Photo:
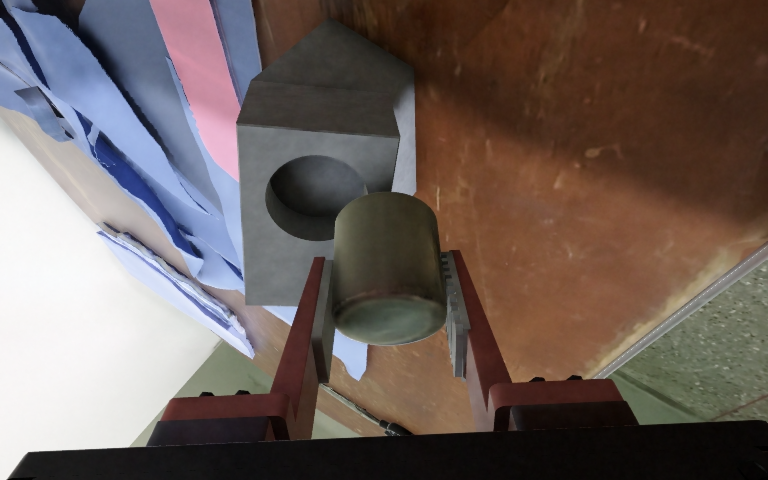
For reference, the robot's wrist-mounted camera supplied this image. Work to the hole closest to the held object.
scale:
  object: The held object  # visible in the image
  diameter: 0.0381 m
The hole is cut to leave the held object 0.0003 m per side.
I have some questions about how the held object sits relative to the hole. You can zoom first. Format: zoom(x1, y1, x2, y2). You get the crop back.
zoom(270, 90, 650, 470)
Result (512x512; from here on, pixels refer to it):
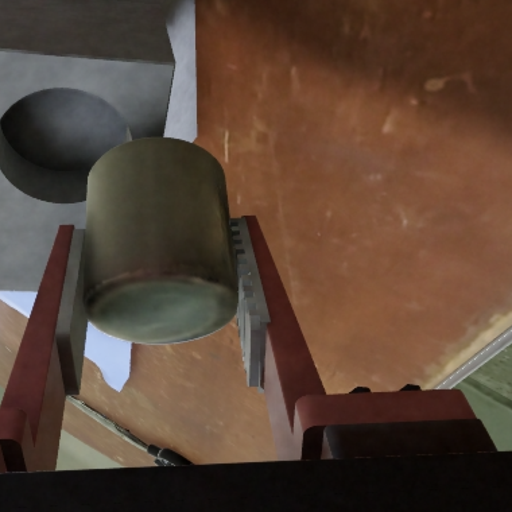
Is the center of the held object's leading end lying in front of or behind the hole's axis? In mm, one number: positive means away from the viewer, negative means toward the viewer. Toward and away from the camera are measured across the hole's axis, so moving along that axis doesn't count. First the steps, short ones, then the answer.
Leading end at [156, 181], hole at [63, 149]
Gap along the axis ≈ 9.5 mm
Pushed straight in, it lands at [153, 161]
Its miss has a component of 18.2 px away from the viewer
Scale that way ≈ 2.92 px/mm
Offset = 18.2 / 2.92 = 6.2 mm
=> 6.2
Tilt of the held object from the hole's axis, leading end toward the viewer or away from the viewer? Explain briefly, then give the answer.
If it were straight, the held object would be seen about 36° from end-on
It's seen about 51° from end-on
Its tail end leans 51 - 36 = 15° away from the viewer, so its leading end points toward the viewer
=> toward
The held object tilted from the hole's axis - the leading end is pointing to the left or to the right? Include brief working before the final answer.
Leading end at [156, 181]
30 mm back along its center line: [159, 273]
If it were straight, that would be at [168, 253]
The difference has a component of 8.1 px to the left
At about 4.04 px/mm, that's 8.1 / 4.04 = 2.0 mm
Its tail end leans asin(2.0 / 30) = 4° that way, so its leading end points to the right
=> right
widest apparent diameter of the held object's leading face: 137 px
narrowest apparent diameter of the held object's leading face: 86 px
